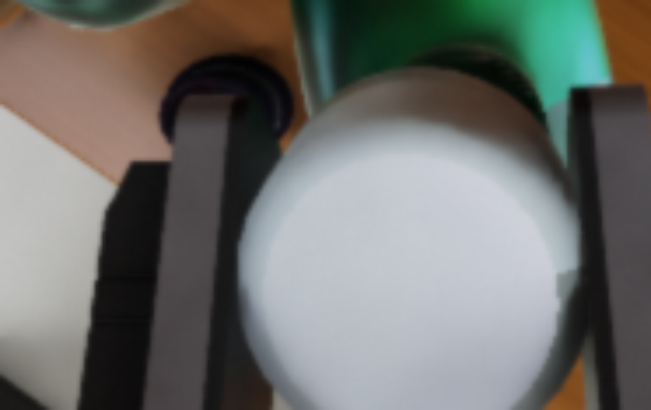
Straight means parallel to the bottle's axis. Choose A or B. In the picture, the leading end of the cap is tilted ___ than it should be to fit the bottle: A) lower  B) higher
B

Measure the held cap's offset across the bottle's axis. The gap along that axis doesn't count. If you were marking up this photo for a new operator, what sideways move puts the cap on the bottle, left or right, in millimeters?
Right, 4 mm

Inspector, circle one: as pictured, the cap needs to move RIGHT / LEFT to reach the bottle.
Right

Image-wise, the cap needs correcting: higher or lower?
Higher

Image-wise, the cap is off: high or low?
Low
